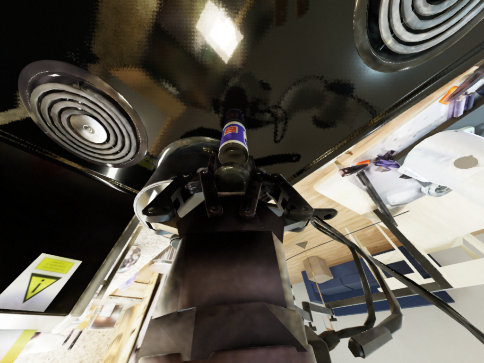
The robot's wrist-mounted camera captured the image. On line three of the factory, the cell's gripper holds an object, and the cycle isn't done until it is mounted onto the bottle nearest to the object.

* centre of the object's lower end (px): [232, 178]
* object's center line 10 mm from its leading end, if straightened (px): [231, 184]
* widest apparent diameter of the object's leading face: 36 px
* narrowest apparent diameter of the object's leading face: 33 px
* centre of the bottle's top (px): [233, 160]
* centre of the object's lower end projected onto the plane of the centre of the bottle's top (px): [232, 162]
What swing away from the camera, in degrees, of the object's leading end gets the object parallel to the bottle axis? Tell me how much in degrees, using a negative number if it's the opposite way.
-17
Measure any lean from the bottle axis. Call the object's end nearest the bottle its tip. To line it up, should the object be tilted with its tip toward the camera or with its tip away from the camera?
Tilt it 17° with its tip toward the camera.
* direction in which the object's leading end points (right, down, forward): [-0.04, -0.40, 0.92]
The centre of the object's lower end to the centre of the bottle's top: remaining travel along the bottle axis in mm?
Unclear at this size: roughly 23 to 45 mm. A closer look would help.
